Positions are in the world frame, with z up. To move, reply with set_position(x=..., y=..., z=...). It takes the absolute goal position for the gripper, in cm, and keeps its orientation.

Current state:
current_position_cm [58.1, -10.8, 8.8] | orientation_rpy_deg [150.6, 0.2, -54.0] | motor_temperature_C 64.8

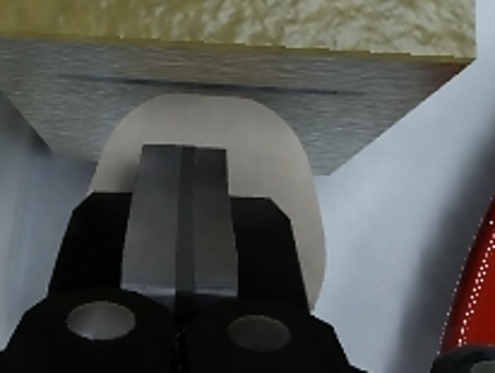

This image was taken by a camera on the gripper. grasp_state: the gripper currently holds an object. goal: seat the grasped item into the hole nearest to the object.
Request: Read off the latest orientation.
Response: [150.6, 0.2, -54.0]
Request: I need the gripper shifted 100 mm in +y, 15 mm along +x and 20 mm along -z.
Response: set_position(x=59.6, y=-0.8, z=6.8)
